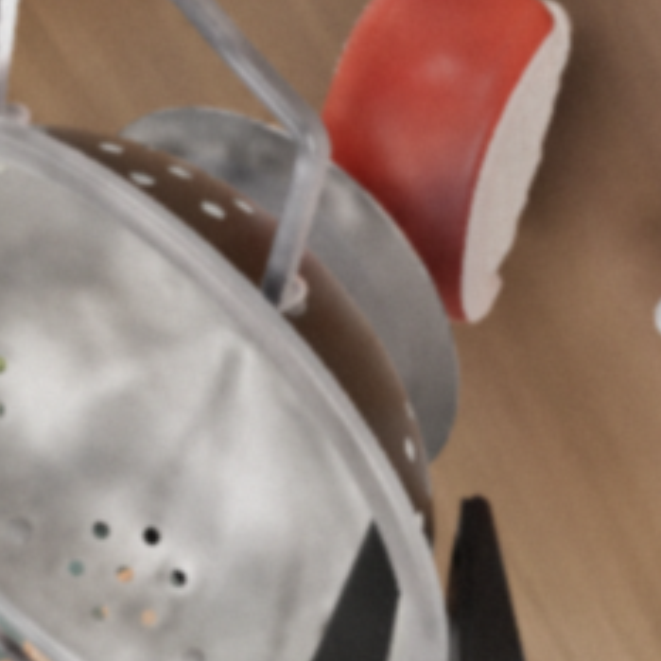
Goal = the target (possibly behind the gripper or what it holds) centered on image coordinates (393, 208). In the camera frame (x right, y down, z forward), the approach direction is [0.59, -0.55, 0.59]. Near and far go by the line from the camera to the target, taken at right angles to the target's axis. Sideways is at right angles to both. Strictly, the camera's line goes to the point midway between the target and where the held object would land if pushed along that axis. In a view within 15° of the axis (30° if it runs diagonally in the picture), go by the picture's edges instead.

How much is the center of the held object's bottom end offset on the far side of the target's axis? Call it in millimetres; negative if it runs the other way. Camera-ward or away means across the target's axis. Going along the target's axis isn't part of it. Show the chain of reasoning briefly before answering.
Leading end at (262, 309), target at (393, 208)
Gap along the axis ≈ 26.0 mm
Pushed straight on, it lands at (365, 212)
Its miss has a component of 22.0 px away from the camera
Scale that way ≈ 4.83 px/mm
Offset = 22.0 / 4.83 = 4.6 mm
Final answer: +4.6
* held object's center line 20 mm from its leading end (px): (169, 397)
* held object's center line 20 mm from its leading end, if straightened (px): (169, 397)
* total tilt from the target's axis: 0°
